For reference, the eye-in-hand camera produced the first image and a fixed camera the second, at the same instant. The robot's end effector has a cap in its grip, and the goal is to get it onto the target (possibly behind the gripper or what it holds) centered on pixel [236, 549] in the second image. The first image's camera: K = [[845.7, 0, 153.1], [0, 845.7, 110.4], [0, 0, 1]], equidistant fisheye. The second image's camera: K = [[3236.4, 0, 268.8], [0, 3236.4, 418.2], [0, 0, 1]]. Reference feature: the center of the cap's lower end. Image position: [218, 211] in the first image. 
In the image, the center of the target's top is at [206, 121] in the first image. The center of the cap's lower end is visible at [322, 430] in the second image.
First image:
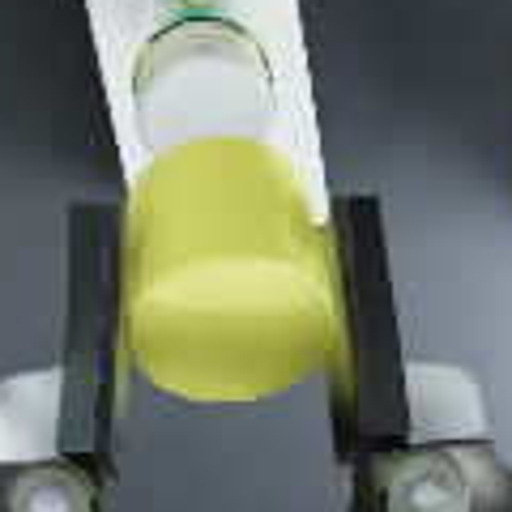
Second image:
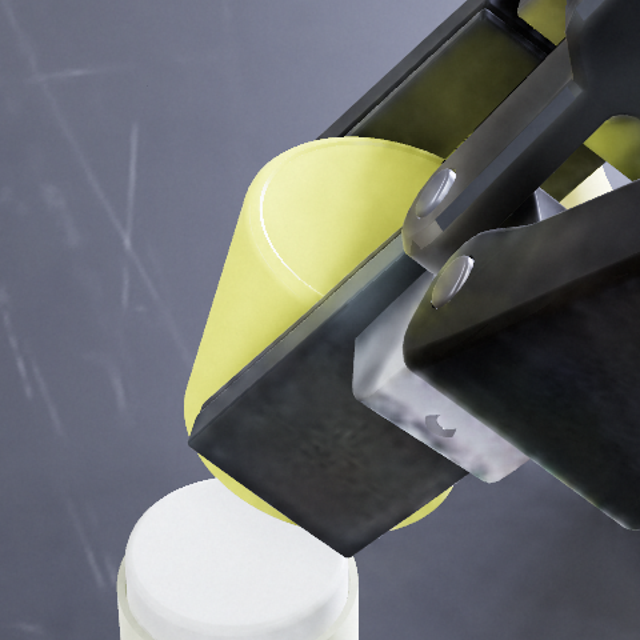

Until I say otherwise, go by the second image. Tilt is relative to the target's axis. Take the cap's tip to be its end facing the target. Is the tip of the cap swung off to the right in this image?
No.
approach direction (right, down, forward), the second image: [0.02, 0.73, 0.68]
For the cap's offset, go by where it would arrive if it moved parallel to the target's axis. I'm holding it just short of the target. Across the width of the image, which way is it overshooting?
To the right.
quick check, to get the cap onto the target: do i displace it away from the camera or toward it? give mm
away from the camera, 1 mm
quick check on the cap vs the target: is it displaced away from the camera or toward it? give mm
toward the camera, 1 mm
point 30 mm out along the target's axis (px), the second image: [227, 347]
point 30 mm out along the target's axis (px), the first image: [212, 182]
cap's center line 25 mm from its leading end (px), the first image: [229, 318]
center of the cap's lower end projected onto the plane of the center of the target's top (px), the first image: [213, 170]
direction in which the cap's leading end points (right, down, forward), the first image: [0.00, -0.52, 0.85]
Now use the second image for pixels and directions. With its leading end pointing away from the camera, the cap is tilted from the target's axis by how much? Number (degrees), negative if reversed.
2
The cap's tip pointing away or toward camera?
away
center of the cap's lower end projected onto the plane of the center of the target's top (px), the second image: [324, 554]
